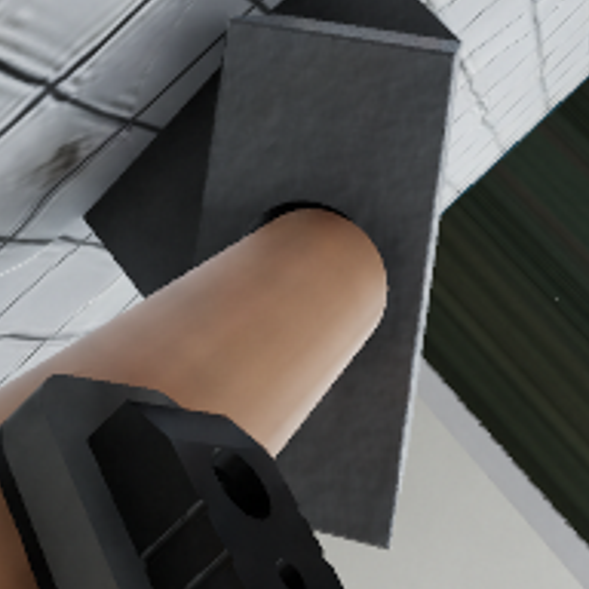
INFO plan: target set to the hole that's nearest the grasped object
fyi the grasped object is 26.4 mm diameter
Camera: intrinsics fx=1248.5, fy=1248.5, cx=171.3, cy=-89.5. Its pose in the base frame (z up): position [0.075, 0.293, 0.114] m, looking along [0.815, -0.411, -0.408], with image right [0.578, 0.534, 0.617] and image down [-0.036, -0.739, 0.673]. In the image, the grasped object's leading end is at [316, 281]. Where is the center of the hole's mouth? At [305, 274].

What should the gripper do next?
Swing the grasped object's back end 6° right, pivoting on its leading end. Shift the grasped object 2.7 mm left. Then slide it straight in.
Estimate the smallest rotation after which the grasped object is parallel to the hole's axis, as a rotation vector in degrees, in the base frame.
[1, 4, -4]
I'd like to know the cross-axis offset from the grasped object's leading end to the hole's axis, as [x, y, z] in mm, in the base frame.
[-1.0, -1.6, -1.9]
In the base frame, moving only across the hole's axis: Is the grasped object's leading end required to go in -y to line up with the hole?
yes
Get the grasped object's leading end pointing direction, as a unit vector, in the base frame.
[0.96, -0.25, -0.12]
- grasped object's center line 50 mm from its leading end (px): [235, 352]
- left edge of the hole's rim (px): [234, 270]
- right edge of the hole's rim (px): [378, 278]
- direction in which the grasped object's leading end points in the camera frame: [0.34, 0.07, 0.94]
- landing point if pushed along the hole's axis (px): [319, 275]
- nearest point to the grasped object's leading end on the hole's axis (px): [301, 279]
